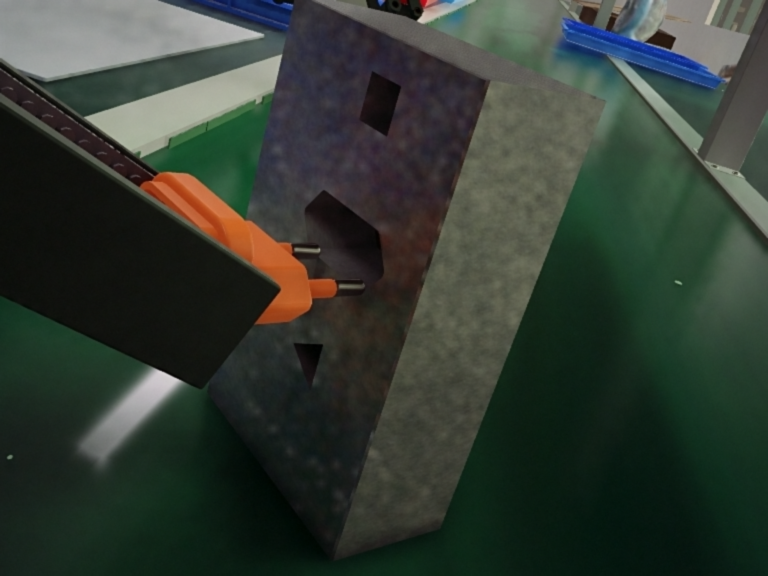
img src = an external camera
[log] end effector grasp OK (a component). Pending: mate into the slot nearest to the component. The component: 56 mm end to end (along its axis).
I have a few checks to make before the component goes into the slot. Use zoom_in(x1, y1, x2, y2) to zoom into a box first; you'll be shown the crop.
zoom_in(190, 140, 490, 440)
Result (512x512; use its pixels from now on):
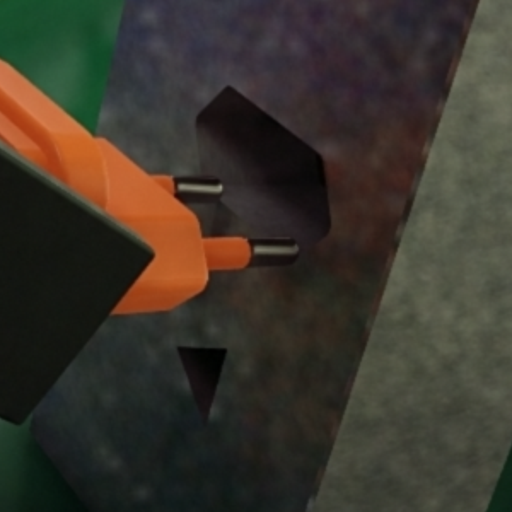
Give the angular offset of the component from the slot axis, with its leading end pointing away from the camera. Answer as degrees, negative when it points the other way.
5.3
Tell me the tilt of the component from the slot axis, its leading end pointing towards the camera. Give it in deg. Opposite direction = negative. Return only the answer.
-5.3
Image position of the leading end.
(254, 219)
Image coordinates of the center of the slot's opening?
(258, 171)
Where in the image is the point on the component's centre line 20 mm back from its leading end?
(133, 221)
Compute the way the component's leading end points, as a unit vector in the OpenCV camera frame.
[0.72, -0.03, 0.69]
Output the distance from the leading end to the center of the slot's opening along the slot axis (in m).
0.0013 m
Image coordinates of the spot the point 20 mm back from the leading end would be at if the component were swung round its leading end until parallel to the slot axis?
(125, 222)
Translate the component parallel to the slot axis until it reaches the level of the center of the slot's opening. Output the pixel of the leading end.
(262, 219)
